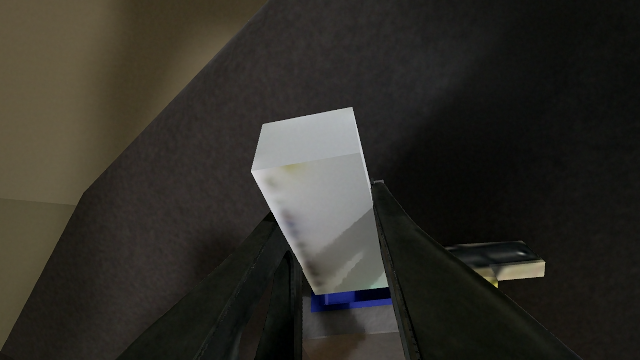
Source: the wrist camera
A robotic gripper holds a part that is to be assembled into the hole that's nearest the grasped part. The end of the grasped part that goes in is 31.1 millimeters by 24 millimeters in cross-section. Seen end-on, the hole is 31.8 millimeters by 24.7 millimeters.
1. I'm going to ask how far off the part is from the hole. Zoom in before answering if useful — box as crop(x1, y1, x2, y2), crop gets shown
crop(230, 30, 560, 360)
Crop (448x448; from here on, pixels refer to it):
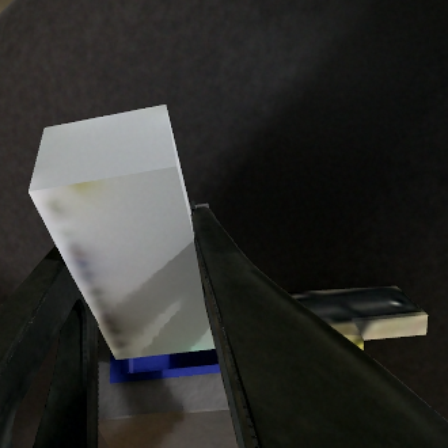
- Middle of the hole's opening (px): (166, 334)
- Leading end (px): (163, 317)
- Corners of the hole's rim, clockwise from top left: (121, 310), (208, 299), (219, 364), (120, 374)
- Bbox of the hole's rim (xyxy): [120, 299, 219, 374]
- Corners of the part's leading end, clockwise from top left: (115, 292), (206, 280), (220, 348), (115, 359)
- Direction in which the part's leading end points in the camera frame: [0.21, 0.73, 0.65]
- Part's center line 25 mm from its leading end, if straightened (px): (149, 264)
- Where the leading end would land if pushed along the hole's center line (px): (170, 344)
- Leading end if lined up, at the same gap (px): (159, 307)
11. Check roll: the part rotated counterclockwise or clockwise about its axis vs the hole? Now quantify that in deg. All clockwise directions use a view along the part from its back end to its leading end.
1° counterclockwise
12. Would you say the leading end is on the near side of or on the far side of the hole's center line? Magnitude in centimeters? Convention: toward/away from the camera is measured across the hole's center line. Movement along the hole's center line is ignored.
0.40 cm to the near side
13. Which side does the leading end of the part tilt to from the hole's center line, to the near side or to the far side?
Far side
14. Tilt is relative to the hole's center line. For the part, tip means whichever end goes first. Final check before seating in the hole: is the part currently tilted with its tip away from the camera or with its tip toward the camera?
It is tilted with its tip 2° away from the camera.
